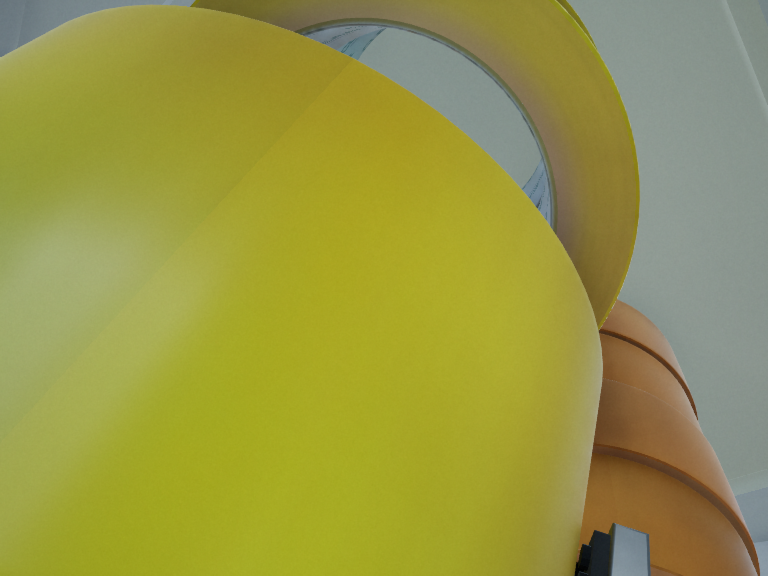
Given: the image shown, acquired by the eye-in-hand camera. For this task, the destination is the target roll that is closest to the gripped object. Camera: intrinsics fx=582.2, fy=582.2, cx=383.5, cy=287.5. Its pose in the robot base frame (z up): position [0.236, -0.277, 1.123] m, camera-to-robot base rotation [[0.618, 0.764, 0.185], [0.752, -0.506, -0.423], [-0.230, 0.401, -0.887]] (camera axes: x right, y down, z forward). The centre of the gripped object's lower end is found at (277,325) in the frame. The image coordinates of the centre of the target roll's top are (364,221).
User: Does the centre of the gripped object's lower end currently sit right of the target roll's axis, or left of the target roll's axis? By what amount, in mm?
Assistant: left, 10 mm
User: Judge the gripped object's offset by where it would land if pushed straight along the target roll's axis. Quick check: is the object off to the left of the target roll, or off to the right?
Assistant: It's off to the left.
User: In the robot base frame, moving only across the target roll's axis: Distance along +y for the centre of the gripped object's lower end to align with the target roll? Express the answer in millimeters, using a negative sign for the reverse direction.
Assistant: 15
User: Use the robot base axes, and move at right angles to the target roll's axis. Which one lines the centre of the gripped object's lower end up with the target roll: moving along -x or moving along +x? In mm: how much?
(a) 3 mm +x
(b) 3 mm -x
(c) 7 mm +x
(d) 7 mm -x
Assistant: b
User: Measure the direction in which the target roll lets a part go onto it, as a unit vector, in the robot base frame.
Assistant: [0.00, 0.00, -1.00]
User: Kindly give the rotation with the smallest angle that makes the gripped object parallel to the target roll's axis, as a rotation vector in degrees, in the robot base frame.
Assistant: [-20, -11, 0]
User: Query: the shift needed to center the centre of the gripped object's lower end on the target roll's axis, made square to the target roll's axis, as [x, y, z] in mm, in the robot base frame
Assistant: [-3.5, 15.4, 0.0]
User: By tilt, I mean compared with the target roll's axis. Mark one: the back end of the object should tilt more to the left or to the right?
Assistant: right
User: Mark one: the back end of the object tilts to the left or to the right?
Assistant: left
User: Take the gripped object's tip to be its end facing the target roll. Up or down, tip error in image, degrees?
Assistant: Up 21°
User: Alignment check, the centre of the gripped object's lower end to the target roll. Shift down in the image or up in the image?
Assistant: up
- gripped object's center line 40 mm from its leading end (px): (155,511)
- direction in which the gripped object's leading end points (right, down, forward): [0.36, -0.68, 0.64]
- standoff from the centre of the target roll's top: 31 mm
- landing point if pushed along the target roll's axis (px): (326,267)
